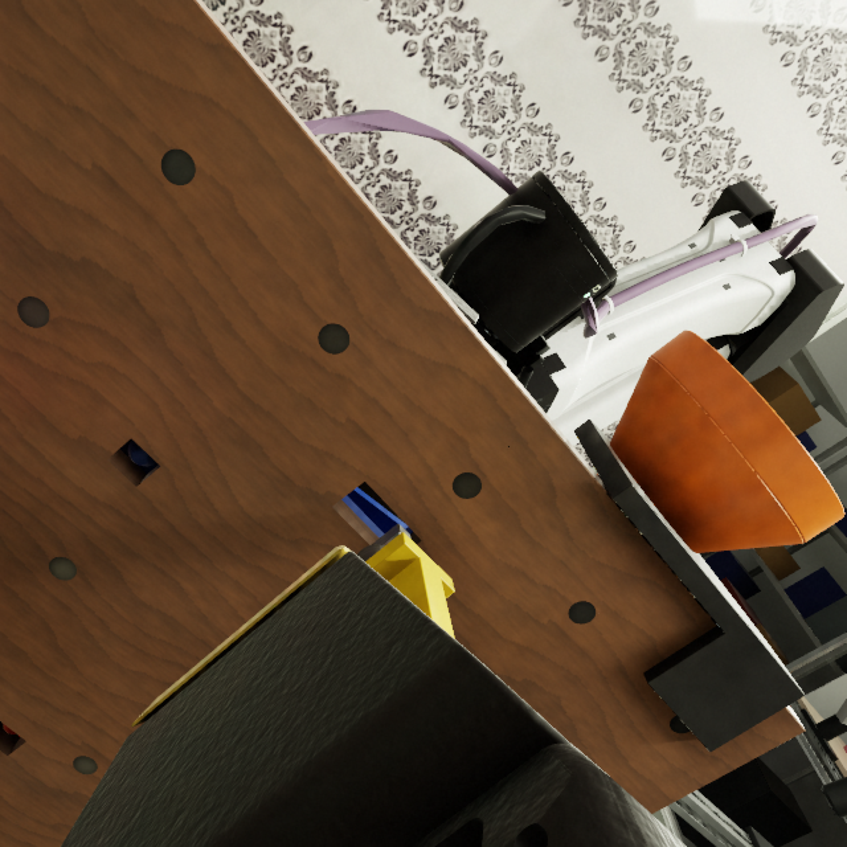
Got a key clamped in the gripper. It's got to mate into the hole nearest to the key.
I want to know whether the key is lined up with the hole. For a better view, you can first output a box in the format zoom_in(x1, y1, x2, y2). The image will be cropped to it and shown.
zoom_in(300, 460, 490, 650)
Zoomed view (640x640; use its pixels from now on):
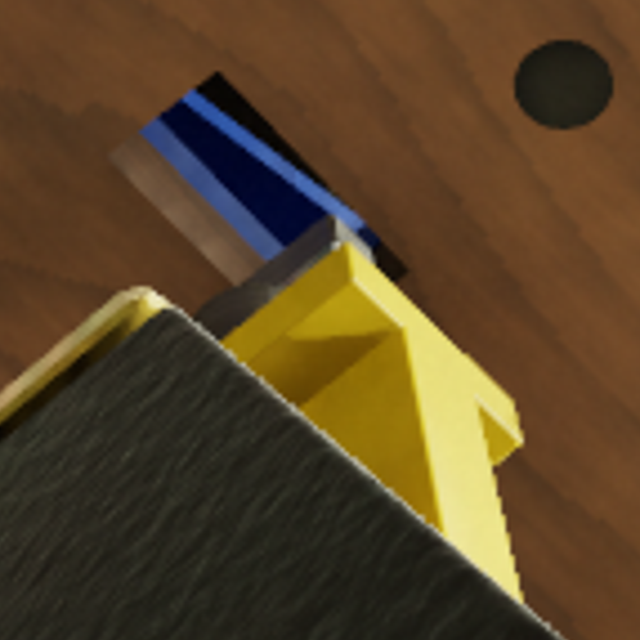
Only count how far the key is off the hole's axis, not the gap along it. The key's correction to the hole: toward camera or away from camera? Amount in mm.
Toward camera, 3 mm.
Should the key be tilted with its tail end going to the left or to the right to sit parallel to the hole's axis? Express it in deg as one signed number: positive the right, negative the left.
-7
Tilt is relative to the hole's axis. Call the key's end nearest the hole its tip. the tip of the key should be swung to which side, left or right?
right
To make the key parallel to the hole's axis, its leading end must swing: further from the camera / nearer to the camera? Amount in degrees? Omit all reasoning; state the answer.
nearer, 2 degrees
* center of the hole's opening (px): [259, 213]
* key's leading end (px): [250, 312]
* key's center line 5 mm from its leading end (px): [254, 357]
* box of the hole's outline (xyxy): [109, 72, 408, 348]
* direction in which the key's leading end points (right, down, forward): [-0.11, -0.36, 0.93]
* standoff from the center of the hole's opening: 7 mm
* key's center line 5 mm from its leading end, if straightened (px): [243, 358]
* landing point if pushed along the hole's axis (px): [260, 251]
